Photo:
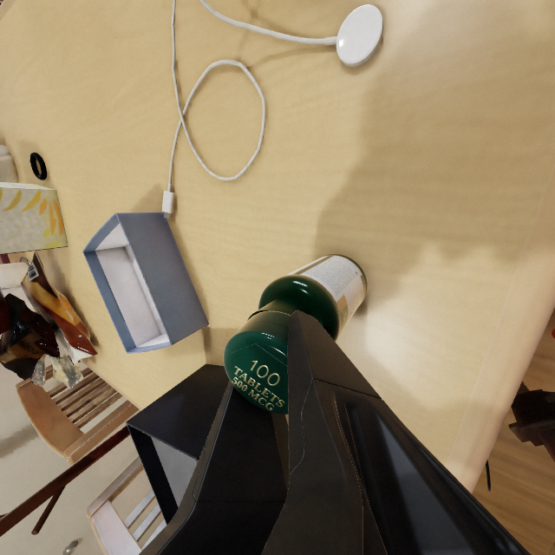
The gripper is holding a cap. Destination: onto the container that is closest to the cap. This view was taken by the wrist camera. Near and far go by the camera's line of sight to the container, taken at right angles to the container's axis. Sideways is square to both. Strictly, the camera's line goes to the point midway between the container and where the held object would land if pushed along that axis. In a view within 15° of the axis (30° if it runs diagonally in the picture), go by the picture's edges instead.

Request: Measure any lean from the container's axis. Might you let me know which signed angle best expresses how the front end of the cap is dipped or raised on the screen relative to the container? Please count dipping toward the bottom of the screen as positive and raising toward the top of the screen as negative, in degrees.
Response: -11°

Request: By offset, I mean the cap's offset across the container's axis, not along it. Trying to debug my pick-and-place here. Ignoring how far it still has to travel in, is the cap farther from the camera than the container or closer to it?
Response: Closer

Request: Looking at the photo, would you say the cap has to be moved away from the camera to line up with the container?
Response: Yes

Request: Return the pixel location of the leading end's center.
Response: [281, 348]

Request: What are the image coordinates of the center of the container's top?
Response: [270, 340]

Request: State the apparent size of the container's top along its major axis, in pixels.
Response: 65 px

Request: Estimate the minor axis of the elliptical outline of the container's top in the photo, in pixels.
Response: 46 px

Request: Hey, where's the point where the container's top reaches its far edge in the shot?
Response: [254, 355]

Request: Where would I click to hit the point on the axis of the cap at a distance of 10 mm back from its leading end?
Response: [272, 364]

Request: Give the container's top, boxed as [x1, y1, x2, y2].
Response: [245, 310, 299, 369]

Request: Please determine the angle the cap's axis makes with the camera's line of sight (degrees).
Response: 45 deg

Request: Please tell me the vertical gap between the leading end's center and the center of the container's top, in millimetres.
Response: 4 mm

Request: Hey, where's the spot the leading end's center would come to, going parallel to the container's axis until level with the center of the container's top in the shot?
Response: [285, 344]
